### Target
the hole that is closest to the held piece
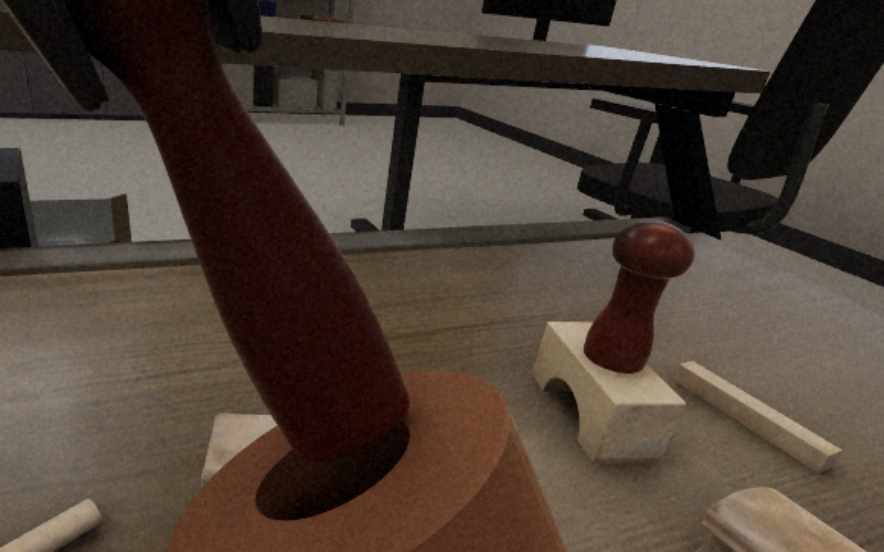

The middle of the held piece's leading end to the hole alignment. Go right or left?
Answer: Left

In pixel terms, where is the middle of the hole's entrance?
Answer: x=331, y=462

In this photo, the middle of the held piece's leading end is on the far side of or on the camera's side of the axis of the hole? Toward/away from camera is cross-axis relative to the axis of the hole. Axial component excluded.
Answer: Far side

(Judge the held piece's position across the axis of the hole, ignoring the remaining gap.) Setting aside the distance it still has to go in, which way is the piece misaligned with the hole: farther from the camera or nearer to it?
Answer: Farther

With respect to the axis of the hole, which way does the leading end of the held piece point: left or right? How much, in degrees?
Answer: 0°

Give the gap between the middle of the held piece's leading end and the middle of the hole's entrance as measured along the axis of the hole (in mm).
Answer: 1.4 mm

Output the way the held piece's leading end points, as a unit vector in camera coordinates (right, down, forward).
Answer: [0.42, 0.87, 0.25]

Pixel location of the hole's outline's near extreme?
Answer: x=348, y=502

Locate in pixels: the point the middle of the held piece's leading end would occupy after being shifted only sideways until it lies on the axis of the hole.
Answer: x=327, y=454

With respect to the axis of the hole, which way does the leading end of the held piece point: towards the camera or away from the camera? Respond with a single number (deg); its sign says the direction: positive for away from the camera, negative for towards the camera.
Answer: 0

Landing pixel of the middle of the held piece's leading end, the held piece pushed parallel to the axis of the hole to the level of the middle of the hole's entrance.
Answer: x=358, y=435

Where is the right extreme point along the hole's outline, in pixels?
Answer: x=406, y=423

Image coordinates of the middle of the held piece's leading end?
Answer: x=354, y=426

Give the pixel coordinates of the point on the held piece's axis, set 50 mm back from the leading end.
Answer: x=180, y=79
